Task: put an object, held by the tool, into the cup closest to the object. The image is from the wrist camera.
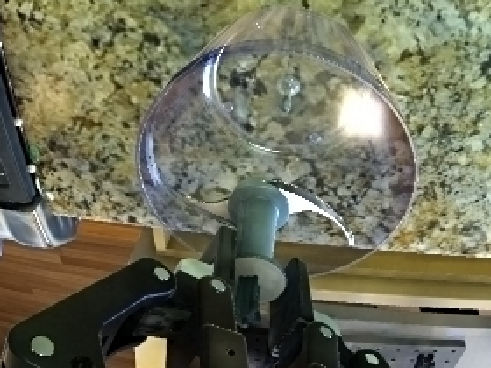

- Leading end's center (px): (259, 198)
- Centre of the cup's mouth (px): (273, 182)
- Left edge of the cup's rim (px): (139, 160)
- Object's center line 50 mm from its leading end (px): (252, 270)
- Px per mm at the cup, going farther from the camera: 1.6
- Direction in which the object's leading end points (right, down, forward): [0.04, -0.54, 0.84]
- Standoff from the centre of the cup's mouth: 1.8 mm
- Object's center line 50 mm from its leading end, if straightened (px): (245, 278)
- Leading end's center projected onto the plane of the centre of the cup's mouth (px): (260, 195)
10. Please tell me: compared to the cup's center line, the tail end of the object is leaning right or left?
Right
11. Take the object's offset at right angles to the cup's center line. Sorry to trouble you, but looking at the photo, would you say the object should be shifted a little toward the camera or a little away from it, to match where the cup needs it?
toward
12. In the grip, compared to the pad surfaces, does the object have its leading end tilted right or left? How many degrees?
Left, 1°
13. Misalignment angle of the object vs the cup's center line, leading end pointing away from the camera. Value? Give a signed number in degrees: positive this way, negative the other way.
+6
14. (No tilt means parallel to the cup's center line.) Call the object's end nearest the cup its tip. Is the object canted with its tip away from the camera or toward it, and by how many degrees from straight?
Tip away from the camera, 6°
